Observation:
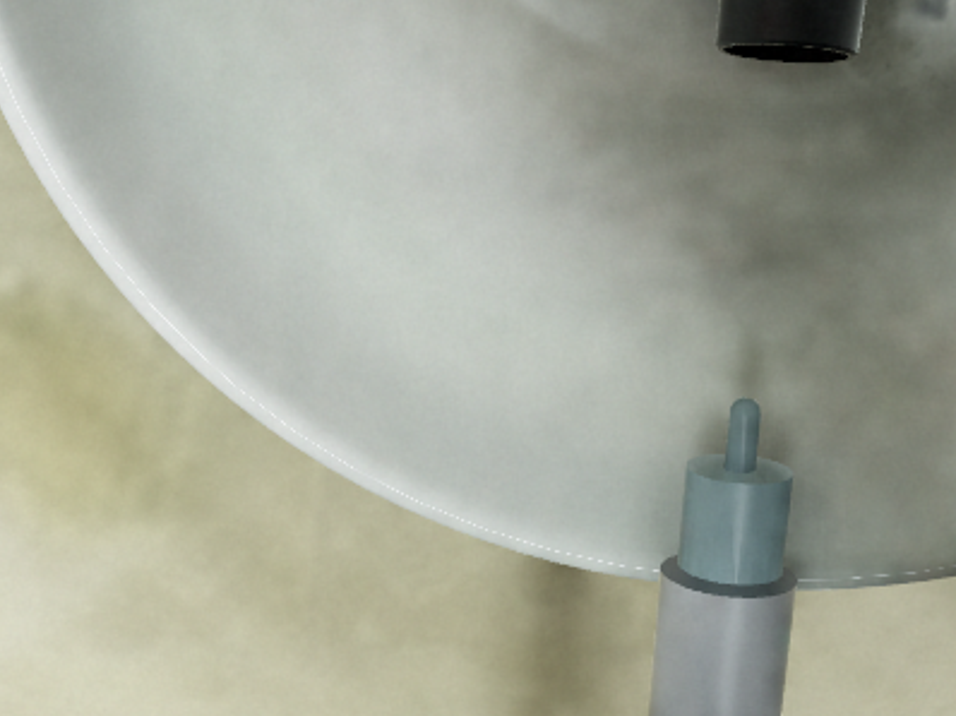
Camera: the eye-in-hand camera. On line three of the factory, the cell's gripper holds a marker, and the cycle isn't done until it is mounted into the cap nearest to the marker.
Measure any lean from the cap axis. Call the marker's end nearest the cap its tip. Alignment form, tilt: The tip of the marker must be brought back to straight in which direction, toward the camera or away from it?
The tip must be brought back 10° away from the camera.
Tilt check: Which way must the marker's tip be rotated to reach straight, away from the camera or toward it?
The tip must be rotated 10° away from the camera.
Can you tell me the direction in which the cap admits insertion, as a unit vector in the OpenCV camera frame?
[0.09, -0.99, -0.13]
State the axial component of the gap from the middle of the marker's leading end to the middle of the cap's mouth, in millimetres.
30.2
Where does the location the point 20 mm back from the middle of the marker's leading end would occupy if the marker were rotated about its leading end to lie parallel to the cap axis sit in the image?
(720, 617)
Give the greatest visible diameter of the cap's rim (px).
125
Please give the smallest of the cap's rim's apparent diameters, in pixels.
16
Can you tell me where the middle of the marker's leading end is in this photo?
(746, 397)
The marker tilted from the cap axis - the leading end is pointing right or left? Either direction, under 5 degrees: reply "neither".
neither
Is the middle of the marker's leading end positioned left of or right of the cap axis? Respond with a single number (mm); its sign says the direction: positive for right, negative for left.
0.2
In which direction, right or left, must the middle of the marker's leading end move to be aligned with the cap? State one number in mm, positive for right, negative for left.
-0.2
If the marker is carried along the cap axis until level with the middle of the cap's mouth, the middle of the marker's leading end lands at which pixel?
(787, 48)
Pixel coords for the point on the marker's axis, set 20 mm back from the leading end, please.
(725, 607)
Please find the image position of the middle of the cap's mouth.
(785, 53)
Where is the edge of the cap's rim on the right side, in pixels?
(848, 57)
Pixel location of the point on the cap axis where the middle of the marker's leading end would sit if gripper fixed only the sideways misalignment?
(744, 394)
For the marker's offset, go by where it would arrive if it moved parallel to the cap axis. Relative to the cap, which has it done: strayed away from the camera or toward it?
toward
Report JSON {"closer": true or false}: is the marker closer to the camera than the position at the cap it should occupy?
{"closer": true}
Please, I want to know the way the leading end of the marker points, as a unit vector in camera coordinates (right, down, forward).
[0.03, -0.96, -0.29]
